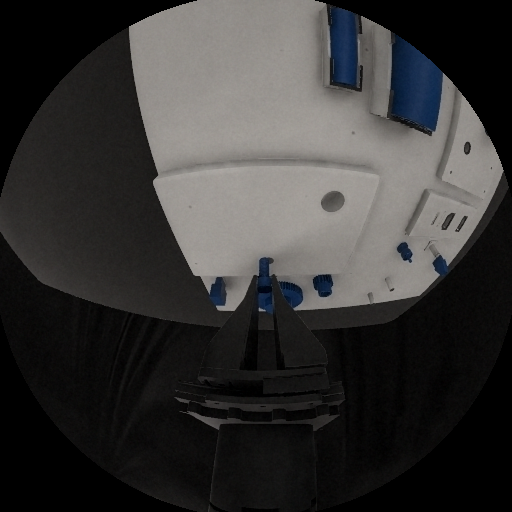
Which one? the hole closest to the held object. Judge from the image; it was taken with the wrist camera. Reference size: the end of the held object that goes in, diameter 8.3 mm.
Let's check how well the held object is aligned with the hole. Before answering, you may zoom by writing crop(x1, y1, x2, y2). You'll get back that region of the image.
crop(220, 220, 320, 320)
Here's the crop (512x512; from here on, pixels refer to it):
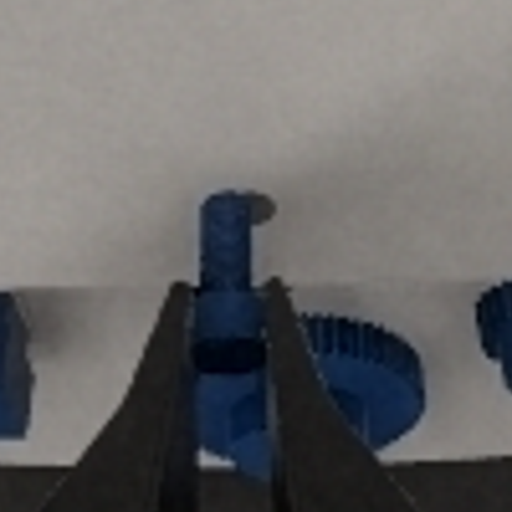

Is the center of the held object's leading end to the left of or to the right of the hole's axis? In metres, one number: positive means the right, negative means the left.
-0.004

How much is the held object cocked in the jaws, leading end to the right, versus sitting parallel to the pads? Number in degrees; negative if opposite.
0
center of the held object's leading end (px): [226, 206]
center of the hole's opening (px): [249, 209]
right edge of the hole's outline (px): [275, 209]
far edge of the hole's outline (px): [249, 226]
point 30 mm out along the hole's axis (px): [252, 364]
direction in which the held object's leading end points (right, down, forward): [0.02, -0.77, 0.64]
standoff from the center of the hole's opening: 0.001 m
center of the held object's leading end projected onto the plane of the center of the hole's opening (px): [226, 203]
